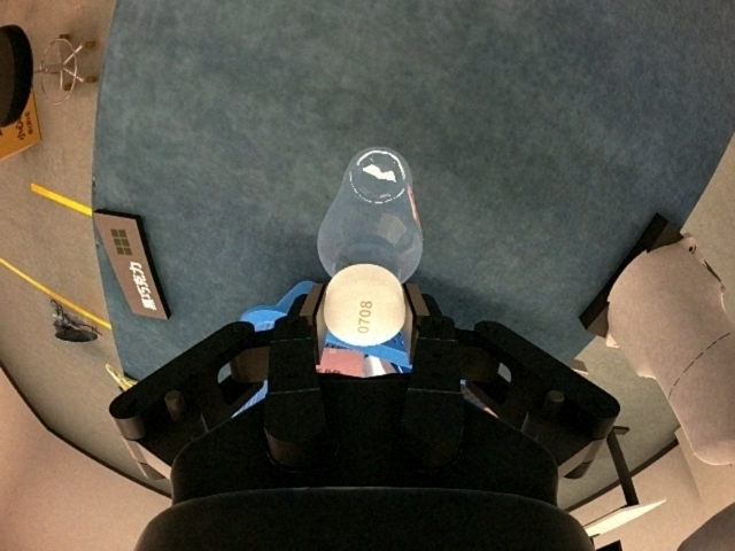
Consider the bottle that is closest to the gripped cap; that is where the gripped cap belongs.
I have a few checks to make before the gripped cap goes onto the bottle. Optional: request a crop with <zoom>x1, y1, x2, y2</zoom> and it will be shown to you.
<zoom>290, 230, 420, 360</zoom>
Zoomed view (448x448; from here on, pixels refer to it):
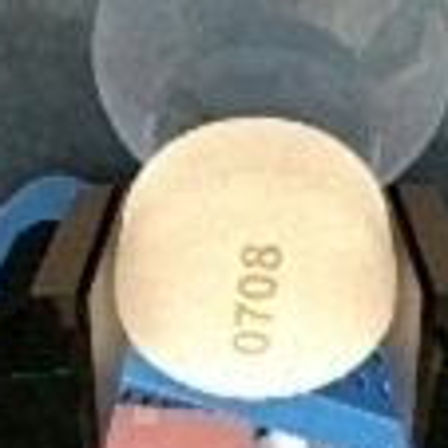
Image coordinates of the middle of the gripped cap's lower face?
(255, 226)
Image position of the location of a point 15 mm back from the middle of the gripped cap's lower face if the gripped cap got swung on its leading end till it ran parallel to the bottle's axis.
(246, 297)
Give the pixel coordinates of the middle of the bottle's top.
(257, 181)
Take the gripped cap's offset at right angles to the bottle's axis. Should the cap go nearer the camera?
Yes
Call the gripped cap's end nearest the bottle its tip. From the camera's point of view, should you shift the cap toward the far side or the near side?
The near side
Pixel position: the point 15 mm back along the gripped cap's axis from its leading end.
(255, 294)
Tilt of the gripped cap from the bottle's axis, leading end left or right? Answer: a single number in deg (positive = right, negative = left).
-4
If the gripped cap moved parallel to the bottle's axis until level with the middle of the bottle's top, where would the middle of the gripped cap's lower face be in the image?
(257, 207)
